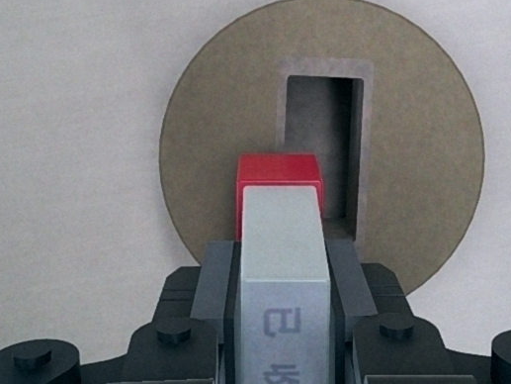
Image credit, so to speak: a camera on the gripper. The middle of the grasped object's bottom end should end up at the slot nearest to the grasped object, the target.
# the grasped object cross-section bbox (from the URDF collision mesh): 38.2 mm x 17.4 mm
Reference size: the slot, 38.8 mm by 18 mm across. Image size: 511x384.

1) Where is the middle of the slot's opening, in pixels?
(321, 159)
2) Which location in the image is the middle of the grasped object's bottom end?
(277, 234)
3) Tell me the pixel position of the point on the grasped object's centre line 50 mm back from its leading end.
(282, 335)
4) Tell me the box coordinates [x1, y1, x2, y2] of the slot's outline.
[279, 74, 364, 242]
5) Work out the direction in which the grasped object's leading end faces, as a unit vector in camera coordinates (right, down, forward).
[-0.02, -0.18, 0.98]
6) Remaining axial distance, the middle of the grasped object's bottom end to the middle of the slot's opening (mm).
Can't tell exactly when looking along the axis: about 0 to 16 mm. A side view would help.
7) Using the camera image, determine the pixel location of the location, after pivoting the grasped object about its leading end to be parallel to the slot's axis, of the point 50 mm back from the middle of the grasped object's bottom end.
(275, 297)
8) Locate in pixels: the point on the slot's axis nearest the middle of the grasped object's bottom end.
(322, 161)
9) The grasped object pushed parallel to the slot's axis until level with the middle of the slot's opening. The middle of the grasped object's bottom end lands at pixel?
(277, 230)
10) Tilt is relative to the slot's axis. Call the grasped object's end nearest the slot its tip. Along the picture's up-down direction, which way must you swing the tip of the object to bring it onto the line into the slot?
Downward
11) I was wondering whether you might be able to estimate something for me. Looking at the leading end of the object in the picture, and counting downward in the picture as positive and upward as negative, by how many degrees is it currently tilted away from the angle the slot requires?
-7.6°
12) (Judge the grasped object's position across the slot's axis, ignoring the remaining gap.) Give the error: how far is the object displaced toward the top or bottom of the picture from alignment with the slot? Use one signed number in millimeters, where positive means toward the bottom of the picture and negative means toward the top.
+16.9 mm
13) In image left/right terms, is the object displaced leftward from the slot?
Yes
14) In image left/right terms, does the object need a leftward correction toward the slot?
No
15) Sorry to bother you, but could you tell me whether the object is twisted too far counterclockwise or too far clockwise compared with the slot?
Counterclockwise
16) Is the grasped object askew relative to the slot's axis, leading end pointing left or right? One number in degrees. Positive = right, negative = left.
-1.3
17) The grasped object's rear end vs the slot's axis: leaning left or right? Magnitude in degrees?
right, 1.3°
